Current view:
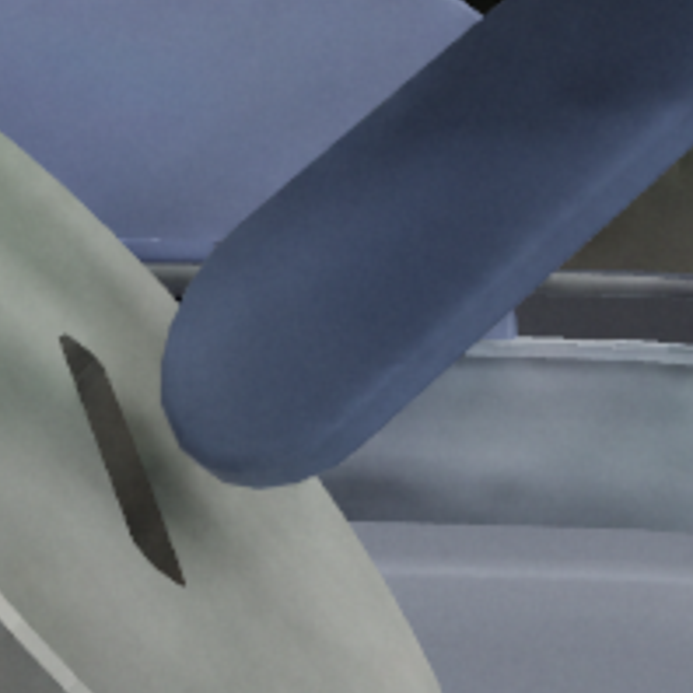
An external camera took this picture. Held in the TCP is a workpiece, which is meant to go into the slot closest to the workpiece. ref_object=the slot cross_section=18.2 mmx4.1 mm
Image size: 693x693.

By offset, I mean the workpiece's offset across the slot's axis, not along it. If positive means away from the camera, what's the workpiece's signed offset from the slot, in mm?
+1 mm
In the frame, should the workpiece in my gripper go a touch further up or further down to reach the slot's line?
up
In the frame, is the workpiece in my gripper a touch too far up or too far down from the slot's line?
down
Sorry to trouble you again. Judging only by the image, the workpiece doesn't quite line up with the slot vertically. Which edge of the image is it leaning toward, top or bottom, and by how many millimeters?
Bottom, 1 mm
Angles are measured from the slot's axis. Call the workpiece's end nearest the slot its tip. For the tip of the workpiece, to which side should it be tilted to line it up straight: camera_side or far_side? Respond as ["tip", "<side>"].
["tip", "far_side"]
